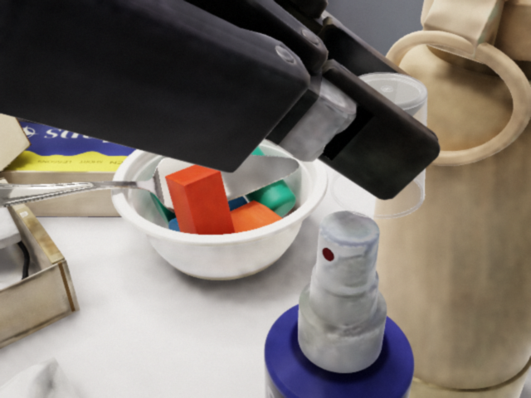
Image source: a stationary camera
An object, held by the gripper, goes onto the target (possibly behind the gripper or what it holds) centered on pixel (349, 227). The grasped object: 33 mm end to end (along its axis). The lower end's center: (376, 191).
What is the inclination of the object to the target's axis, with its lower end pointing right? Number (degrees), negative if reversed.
1

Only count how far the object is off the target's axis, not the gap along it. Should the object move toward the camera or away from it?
toward

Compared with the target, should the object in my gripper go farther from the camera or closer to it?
It should go closer to the camera.

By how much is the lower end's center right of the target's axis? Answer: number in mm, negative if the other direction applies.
6.8

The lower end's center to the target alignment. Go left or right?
left
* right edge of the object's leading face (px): (424, 195)
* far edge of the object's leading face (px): (378, 166)
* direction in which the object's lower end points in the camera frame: [0.02, 0.82, 0.58]
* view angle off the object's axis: 56°
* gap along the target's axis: 6.2 mm
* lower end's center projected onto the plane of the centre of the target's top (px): (374, 208)
